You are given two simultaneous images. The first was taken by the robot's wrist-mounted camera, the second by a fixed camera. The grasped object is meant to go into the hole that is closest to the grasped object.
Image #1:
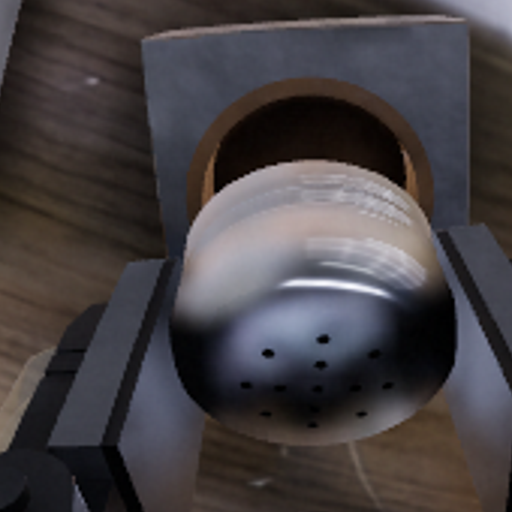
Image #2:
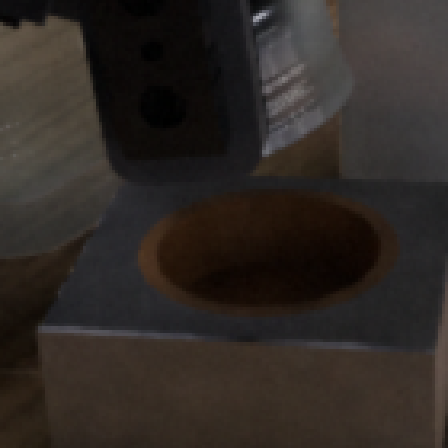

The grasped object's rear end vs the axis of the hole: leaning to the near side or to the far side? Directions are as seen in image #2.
far side
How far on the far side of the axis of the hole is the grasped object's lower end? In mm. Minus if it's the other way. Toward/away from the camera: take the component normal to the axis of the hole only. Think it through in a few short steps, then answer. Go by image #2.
Image #2: leading end at [251, 119], hole at [268, 247]
Image #1: leading end at [310, 264], hole at [310, 202]
Let g be the gap along the axis, d the offset away from image #2's camera, and s the offset to the right in image #2
s ≈ -1.6 mm
In image #2 it looks 19.4 mm out along the axis: 0.87 g + 0.49 d = 19.4
In image #1 it looks -0.2 mm across the axis (right is positive): -0.97 d - 0.24 s = -0.2
Solving: g = 22.0 mm, d = 0.6 mm
So: 0.6
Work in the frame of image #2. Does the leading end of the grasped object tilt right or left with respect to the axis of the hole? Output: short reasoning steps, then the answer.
Leading end at [251, 119]
10 mm back along its center line: [225, 62]
If it were straight, that would be at [247, 58]
The difference has a component of 22.2 px left
At about 6.72 px/mm, that's 22.2 / 6.72 = 3.3 mm
Its rear end leans asin(3.3 / 10) = 19° that way, so its leading end points right
So: right
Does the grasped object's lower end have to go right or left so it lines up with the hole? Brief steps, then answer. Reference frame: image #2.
Leading end at [251, 119], hole at [268, 247]
Gap along the axis ≈ 21.9 mm
Pushed straight in, it lands at [258, 246]
Its miss has a component of 9.9 px left
Scale that way ≈ 6.36 px/mm
Offset = 9.9 / 6.36 = 1.6 mm
So: right
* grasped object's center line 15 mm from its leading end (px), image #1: [315, 350]
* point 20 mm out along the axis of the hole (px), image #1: [311, 247]
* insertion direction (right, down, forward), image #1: [-0.04, -0.32, 0.95]
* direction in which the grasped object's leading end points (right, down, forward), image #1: [-0.07, -0.62, 0.79]
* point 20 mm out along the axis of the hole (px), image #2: [262, 132]
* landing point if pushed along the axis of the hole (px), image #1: [309, 211]
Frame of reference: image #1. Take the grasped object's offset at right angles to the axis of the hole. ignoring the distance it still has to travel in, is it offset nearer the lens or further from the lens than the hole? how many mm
further from the lens, 1.7 mm
